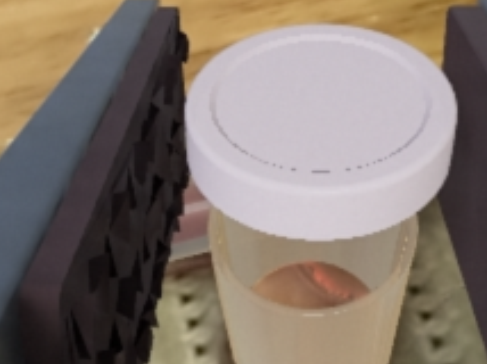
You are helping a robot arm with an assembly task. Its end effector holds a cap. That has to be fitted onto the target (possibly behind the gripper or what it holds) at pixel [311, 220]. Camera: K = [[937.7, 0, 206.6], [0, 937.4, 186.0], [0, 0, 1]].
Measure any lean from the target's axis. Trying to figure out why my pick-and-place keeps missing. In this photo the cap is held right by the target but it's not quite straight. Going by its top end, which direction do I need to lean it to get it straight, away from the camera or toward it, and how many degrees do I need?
Toward the camera, 14°
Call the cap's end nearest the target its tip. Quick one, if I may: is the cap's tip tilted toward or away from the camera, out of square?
Toward
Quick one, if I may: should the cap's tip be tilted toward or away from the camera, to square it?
Away
